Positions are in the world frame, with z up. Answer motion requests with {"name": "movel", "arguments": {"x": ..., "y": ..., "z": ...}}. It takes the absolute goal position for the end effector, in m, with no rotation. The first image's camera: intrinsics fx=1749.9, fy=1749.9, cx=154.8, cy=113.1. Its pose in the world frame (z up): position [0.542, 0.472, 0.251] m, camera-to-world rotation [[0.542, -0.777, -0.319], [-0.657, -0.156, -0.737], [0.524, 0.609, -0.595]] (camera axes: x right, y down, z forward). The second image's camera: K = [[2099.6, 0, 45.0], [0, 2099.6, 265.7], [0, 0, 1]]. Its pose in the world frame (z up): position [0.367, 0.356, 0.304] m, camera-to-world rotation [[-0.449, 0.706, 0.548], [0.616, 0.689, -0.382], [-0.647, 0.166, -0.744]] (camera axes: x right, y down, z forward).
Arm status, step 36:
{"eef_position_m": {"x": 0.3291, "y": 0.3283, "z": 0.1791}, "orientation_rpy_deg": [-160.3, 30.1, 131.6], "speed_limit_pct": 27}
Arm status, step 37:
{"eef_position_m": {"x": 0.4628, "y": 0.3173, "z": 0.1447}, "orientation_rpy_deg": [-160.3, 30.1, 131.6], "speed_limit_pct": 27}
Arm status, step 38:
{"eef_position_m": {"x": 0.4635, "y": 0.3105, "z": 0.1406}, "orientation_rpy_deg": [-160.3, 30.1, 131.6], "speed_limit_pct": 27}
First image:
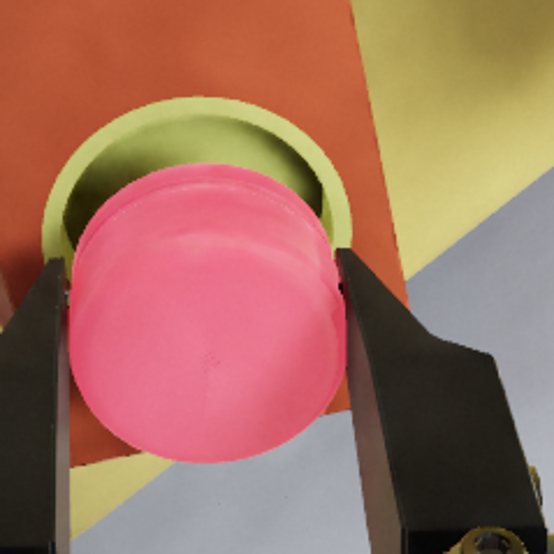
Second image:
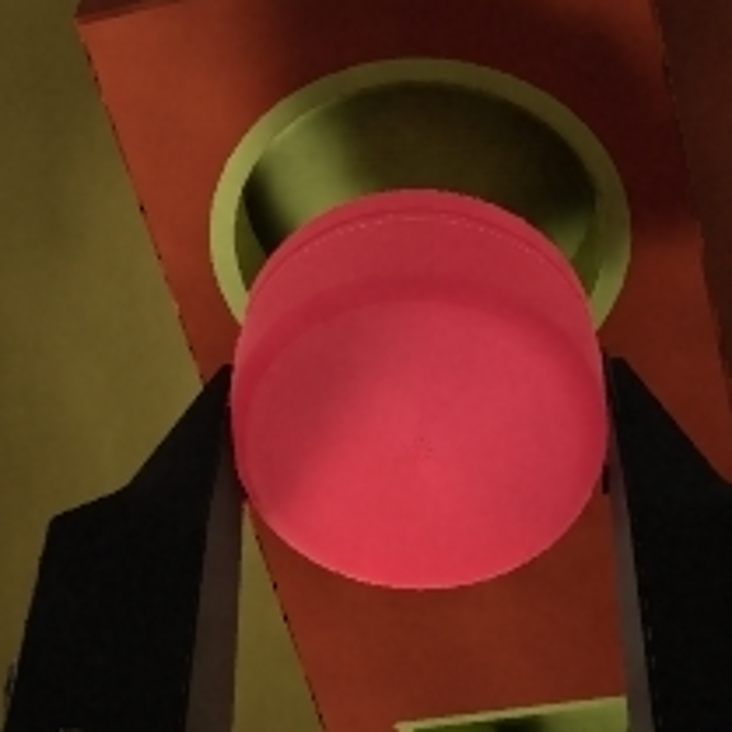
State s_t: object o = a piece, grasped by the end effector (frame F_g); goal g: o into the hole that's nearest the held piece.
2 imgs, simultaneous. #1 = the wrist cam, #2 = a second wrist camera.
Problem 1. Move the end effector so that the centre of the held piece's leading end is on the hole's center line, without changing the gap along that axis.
{"name": "movel", "arguments": {"x": 0.4617, "y": 0.3095, "z": 0.1413}}

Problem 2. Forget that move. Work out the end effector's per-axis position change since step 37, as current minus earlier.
{"x": 0.0007, "y": -0.0068, "z": -0.0041}

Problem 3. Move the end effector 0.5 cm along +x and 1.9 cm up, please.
{"name": "movel", "arguments": {"x": 0.4685, "y": 0.3105, "z": 0.1596}}
